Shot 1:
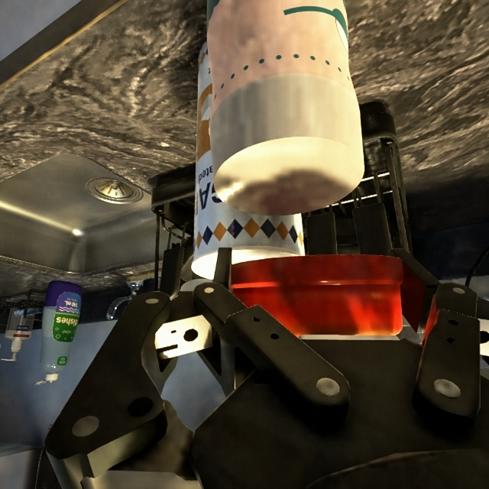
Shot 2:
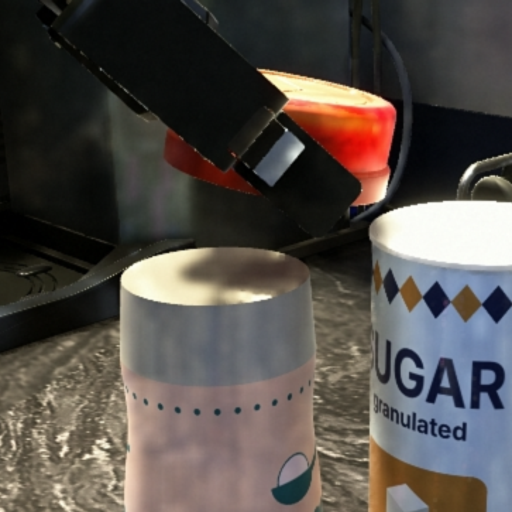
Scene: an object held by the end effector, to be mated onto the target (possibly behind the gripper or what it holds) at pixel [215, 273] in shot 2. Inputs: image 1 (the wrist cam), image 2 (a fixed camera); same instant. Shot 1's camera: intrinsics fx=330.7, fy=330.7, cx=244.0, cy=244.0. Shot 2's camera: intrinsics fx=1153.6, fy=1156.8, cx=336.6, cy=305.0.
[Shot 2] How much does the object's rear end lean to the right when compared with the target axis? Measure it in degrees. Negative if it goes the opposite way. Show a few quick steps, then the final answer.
Leading end at (274, 175)
30 mm back along its center line: (289, 86)
If it were straight, that would be at (273, 85)
The difference has a component of 16.5 px to the right
At about 3.05 px/mm, that's 16.5 / 3.05 = 5.4 mm
Its rear end leans asin(5.4 / 30) = 10° that way, so its leading end points to the left
Answer: 10
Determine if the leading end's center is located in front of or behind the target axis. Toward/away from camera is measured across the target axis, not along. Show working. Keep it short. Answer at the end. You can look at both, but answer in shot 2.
Shot 2: leading end at (274, 175), target at (215, 273)
Shot 1: leading end at (311, 264), target at (287, 184)
Let g be the gap along the axis, d the offset away from shot 2's camera, and s the offset to the right in shot 2
s ≈ 20.4 mm
In shot 2 it looks 32.2 mm out along the axis: 0.95 g + 0.31 d - 0.01 s = 32.2
In shot 1 it looks 8.1 mm across the axis (right is positive): 0.92 d - 0.39 s = 8.1
Solving: g = 28.4 mm, d = 17.5 mm
Answer: behind
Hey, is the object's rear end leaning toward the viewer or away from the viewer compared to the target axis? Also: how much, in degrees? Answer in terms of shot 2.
away, 2°
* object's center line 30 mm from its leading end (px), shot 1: (314, 331)
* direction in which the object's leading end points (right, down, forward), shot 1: [-0.02, -0.99, 0.16]
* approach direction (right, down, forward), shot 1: [-0.03, -0.94, 0.34]
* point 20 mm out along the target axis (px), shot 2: (213, 214)
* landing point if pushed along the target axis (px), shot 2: (275, 255)
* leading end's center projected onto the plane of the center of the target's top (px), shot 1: (305, 209)
